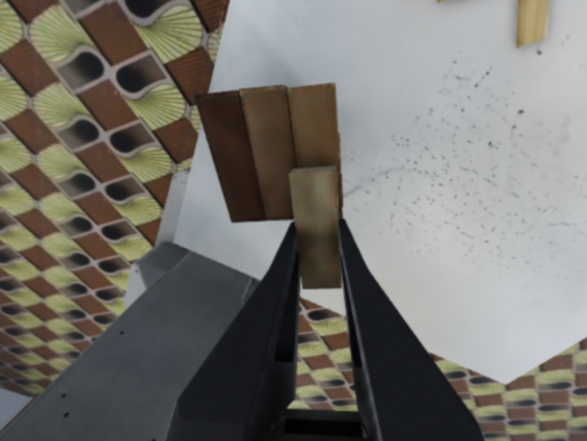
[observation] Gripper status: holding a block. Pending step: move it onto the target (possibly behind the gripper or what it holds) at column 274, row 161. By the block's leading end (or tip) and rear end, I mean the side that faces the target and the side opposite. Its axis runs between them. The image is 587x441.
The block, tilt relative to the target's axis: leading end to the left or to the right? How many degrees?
Right, 1 degree
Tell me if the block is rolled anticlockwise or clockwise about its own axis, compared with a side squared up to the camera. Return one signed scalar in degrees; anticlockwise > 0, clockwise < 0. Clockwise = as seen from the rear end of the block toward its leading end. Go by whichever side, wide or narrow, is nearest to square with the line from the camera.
7
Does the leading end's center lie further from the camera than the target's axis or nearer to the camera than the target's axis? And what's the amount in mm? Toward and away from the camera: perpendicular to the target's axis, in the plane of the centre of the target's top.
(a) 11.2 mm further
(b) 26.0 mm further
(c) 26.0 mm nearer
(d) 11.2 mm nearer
b
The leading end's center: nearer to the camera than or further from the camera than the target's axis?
Further
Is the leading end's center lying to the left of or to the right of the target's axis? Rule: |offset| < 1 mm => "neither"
Right
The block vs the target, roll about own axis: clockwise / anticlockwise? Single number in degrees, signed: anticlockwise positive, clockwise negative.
-1
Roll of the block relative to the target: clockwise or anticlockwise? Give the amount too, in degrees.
Clockwise, 1 degree
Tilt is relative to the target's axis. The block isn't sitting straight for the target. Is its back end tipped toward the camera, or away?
Toward
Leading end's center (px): x=318, y=225
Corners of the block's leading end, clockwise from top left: x=292, y=168, x=336, y=165, x=340, y=274, x=304, y=275
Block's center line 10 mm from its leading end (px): x=318, y=234
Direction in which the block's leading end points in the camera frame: [0.07, -0.33, 0.94]
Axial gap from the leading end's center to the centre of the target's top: 5.4 mm
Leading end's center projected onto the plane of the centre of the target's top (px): x=318, y=221
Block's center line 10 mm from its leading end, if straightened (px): x=318, y=235
